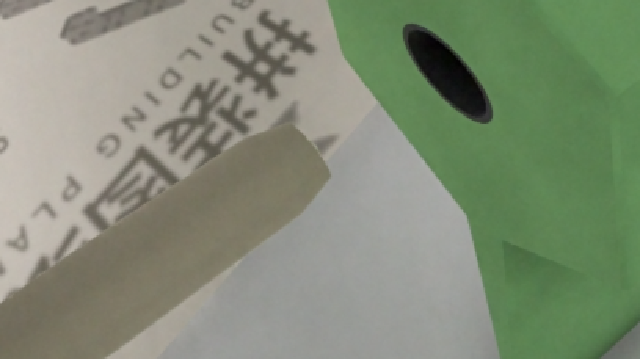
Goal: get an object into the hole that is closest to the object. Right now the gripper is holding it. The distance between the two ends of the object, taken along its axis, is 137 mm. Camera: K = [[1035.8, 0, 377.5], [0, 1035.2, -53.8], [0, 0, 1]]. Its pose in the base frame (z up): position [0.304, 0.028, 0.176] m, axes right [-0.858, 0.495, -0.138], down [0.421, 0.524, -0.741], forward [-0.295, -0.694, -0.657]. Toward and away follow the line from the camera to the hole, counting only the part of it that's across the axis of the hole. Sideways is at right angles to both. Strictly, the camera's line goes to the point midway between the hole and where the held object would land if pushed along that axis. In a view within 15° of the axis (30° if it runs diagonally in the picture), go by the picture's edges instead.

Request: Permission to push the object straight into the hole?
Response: Not yet. Shift the object 1.8 mm down in the image and 5.7 mm towards the camera. Then slide it straight in.
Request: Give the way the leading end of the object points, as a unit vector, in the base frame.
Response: [-0.99, -0.13, 0.01]
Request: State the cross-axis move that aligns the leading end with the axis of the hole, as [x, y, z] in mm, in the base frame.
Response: [-0.7, 4.7, 3.5]
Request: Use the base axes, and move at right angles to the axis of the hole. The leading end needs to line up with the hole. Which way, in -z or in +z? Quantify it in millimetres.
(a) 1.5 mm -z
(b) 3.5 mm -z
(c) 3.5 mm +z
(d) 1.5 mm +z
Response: c
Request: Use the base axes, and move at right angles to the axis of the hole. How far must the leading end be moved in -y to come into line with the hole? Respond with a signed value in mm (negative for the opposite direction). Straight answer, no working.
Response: -4.7
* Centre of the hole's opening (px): (445, 73)
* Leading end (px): (315, 145)
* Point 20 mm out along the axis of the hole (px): (302, 174)
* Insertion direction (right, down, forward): [0.78, -0.49, 0.39]
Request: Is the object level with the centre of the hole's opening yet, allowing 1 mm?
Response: No
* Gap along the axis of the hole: 15.6 mm
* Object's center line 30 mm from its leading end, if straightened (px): (76, 312)
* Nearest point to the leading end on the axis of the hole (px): (335, 151)
